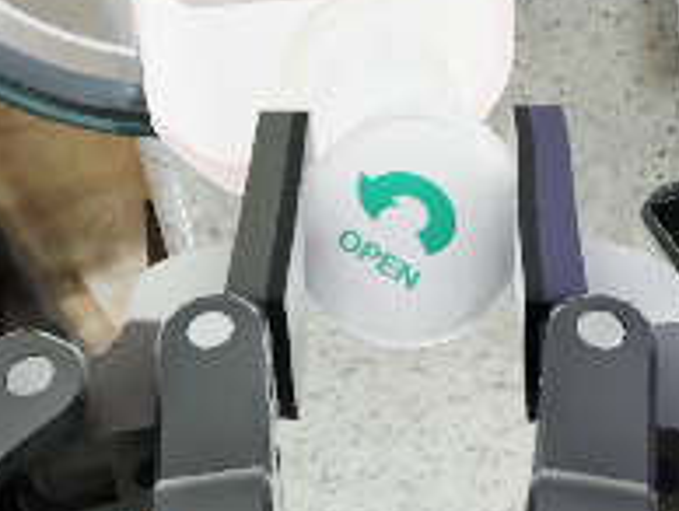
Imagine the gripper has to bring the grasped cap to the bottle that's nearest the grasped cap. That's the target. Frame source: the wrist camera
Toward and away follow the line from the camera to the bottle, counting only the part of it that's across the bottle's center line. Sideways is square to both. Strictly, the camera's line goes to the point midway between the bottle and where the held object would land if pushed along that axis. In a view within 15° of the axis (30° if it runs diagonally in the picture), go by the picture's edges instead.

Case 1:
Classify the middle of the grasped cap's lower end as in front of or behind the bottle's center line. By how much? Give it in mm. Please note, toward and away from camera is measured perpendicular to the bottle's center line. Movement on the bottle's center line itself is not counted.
Behind, 3 mm

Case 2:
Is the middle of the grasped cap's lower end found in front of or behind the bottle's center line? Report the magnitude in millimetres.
Behind, 3 mm
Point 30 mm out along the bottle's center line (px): [440, 245]
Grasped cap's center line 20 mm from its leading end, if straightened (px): [452, 293]
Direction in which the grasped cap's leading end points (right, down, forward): [0.07, 0.09, 0.99]
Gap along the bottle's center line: 17 mm

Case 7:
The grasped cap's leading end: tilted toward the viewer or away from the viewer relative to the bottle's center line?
Away

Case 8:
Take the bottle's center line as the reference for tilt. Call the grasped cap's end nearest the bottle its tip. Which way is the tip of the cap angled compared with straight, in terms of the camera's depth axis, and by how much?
Away from the camera, 30°
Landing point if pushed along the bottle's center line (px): [394, 154]
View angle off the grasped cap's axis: 7 deg
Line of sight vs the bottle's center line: 32 deg

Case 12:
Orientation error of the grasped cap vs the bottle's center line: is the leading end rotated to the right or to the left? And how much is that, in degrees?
Right, 4 deg

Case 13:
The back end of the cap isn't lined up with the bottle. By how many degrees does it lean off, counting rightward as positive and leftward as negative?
-4°
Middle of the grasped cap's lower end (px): [418, 211]
